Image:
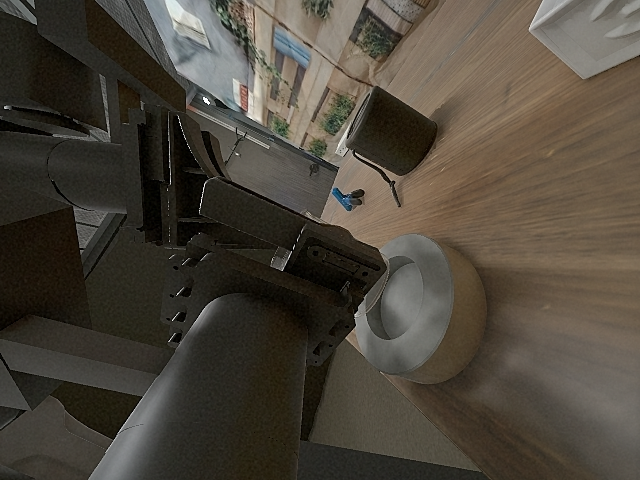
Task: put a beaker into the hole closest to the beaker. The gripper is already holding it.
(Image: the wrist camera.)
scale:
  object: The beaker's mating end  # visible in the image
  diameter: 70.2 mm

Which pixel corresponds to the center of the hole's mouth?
(389, 294)
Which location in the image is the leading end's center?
(370, 286)
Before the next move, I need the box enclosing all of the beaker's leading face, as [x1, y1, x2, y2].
[352, 257, 390, 318]
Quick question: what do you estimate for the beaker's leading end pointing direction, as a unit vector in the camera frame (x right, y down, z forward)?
[0.87, 0.49, 0.01]
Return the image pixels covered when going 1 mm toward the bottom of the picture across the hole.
1.1
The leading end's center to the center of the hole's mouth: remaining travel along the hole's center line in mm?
7 mm
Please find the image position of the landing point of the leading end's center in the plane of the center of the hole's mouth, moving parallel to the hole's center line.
(376, 288)
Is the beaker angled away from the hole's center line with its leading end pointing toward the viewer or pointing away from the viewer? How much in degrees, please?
toward, 10°
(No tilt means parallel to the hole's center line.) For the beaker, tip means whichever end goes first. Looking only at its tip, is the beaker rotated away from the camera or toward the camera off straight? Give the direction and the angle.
Toward the camera, 10°
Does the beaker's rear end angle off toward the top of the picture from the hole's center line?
yes
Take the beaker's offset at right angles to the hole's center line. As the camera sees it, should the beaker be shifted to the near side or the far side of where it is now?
the near side
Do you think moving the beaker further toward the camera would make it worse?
No
